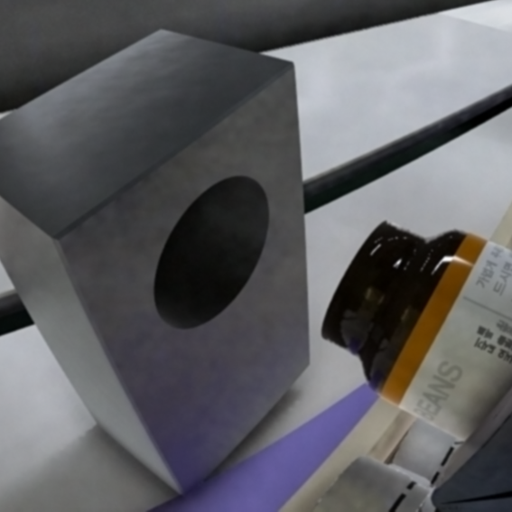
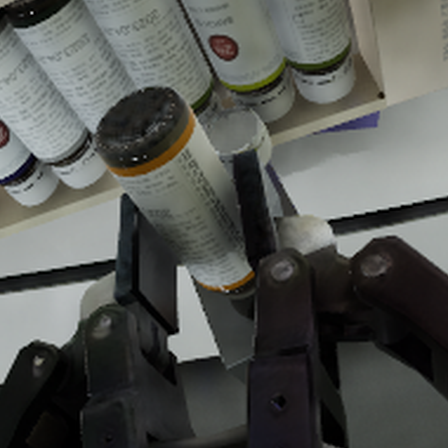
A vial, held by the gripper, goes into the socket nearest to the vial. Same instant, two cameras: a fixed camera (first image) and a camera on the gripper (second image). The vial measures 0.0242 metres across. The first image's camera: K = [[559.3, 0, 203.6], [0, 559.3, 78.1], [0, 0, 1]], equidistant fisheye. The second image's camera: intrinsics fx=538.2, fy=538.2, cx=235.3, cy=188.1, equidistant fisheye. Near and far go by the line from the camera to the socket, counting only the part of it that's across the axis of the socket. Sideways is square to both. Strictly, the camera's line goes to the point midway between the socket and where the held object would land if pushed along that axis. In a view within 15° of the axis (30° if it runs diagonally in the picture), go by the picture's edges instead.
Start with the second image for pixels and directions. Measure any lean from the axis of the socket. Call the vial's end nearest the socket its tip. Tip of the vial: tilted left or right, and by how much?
Right by 3°
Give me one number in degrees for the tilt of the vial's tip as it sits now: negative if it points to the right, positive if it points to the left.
-3°
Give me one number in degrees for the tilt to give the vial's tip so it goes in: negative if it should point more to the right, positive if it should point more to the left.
+3°
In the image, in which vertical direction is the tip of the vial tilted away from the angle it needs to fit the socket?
Down
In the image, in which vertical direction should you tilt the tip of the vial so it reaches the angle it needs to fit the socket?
Up
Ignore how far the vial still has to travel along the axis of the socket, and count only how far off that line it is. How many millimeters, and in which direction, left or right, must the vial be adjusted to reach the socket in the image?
1.5 mm, right
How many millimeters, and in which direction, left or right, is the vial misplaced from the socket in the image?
1.5 mm, left
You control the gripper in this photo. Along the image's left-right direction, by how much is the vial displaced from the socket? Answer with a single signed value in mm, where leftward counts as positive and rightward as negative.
+1.5 mm
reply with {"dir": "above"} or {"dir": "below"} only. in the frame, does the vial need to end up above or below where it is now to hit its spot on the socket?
{"dir": "above"}
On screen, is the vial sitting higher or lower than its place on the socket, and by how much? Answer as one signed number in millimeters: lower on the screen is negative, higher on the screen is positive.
-6.0 mm
